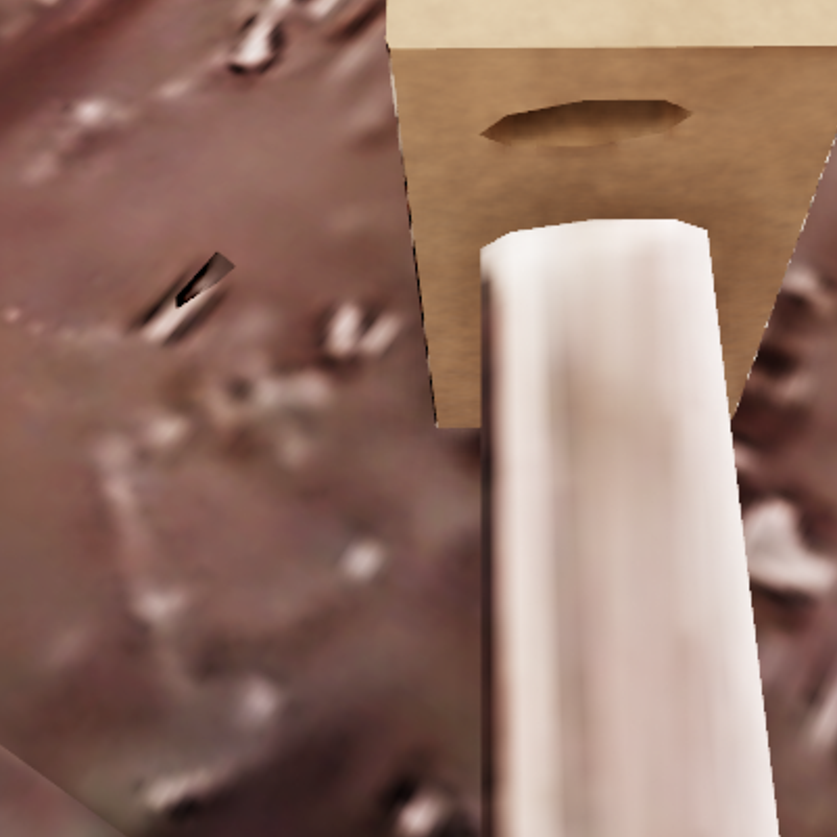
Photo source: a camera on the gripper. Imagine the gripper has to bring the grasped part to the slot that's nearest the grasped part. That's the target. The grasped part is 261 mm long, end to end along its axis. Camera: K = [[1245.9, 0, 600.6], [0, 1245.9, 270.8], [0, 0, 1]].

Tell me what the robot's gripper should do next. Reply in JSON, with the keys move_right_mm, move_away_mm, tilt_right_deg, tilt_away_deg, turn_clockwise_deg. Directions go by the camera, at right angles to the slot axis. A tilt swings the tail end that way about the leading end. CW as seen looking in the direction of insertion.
{"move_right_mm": 0.1, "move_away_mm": 3.4, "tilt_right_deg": 0, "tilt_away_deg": 2, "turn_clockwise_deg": 0}
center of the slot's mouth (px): (586, 123)
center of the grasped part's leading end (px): (593, 239)
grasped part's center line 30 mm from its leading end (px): (623, 748)
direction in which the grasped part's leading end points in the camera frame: [-0.05, -0.84, 0.54]
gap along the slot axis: 11.5 mm
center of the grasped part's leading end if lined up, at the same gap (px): (596, 267)
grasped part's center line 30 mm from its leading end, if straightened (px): (629, 751)
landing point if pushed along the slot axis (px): (583, 93)
